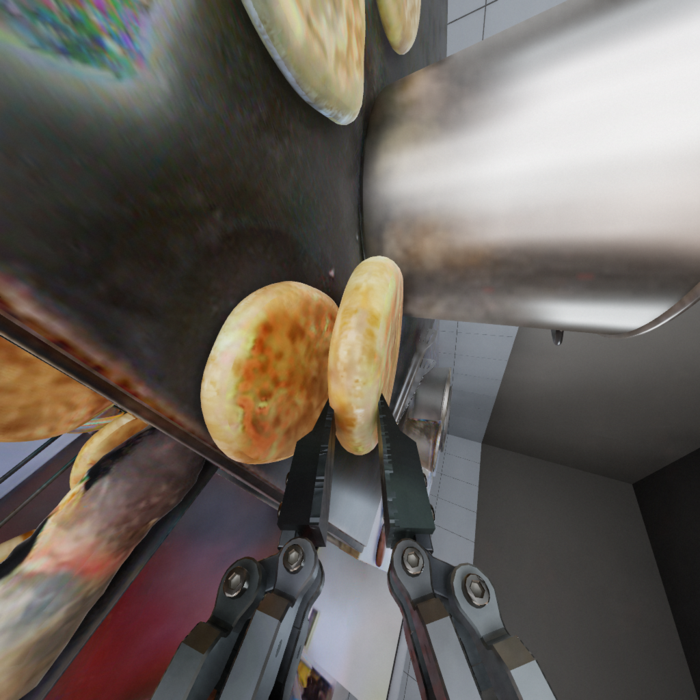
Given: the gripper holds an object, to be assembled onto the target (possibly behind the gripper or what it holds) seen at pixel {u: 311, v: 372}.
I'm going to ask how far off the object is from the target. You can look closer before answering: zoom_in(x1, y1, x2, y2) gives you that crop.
zoom_in(190, 160, 500, 470)
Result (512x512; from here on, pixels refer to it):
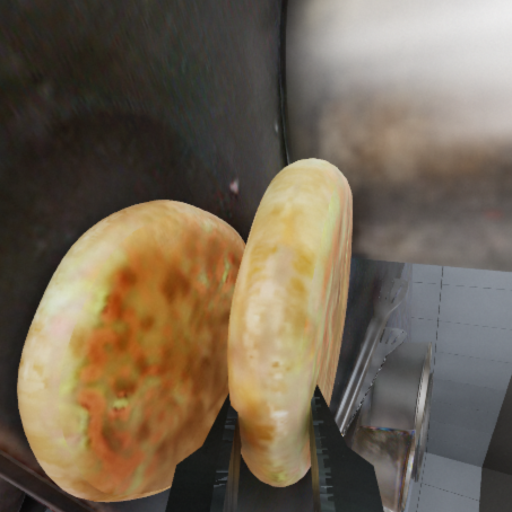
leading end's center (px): (275, 315)
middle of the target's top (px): (200, 349)
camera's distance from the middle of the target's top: 15.4 cm
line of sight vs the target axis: 54°
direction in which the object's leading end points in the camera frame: [-0.96, -0.12, 0.27]
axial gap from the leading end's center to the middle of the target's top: 25 mm
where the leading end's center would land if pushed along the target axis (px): (224, 307)
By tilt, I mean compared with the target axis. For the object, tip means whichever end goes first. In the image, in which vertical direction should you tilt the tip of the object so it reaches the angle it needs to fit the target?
Up
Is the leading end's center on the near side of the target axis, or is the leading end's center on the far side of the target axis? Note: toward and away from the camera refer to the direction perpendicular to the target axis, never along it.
far side
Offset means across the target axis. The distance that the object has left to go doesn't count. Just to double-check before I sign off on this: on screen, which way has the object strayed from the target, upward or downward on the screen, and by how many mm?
Upward, 19 mm
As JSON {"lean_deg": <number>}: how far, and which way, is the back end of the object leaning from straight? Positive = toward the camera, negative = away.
{"lean_deg": -11}
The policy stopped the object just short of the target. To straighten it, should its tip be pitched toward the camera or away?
Its tip should be pitched away from the camera.
